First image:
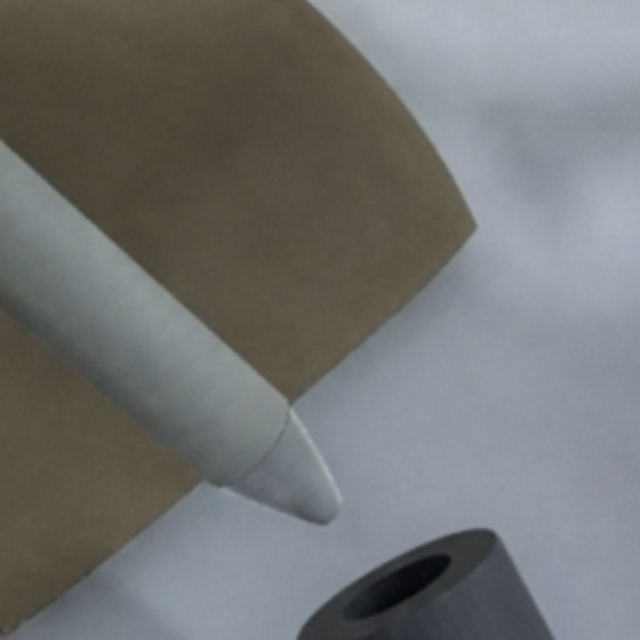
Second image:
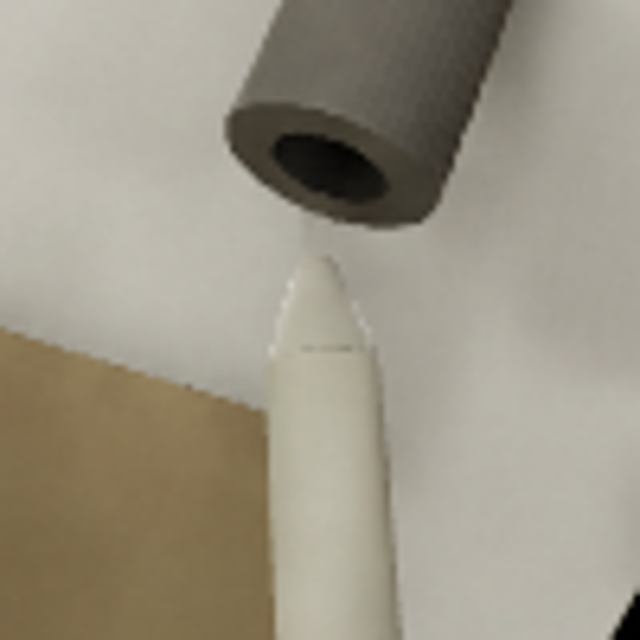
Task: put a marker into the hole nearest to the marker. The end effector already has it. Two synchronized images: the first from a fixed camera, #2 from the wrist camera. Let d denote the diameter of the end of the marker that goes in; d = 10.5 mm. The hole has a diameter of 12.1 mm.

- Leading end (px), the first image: [330, 513]
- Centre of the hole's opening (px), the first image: [396, 587]
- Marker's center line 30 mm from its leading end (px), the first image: [95, 308]
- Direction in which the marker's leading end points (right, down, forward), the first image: [0.66, 0.60, 0.46]
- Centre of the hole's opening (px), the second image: [329, 168]
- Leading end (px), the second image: [316, 261]
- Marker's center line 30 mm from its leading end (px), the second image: [334, 566]
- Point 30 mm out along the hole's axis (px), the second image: [212, 439]
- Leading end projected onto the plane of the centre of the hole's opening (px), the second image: [351, 178]
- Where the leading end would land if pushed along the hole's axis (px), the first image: [379, 600]

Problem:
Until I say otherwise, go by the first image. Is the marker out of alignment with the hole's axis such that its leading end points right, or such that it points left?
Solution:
Right

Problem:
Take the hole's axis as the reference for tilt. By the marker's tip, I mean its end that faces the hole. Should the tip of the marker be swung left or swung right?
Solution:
It should be swung left.

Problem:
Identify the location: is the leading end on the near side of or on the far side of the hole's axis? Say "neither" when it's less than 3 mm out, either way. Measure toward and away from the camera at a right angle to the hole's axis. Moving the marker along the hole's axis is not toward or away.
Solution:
neither

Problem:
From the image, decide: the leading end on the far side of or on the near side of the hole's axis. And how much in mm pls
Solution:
Near side, 1.2 mm

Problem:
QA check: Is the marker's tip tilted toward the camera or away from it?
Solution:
The tip is tilted 16° away from the camera.

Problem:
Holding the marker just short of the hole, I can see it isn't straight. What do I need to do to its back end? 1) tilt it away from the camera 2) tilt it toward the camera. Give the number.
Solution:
1

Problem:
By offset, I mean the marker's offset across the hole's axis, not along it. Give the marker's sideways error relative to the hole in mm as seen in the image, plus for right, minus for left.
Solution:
-2.0 mm

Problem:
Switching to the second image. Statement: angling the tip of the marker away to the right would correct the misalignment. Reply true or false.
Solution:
true
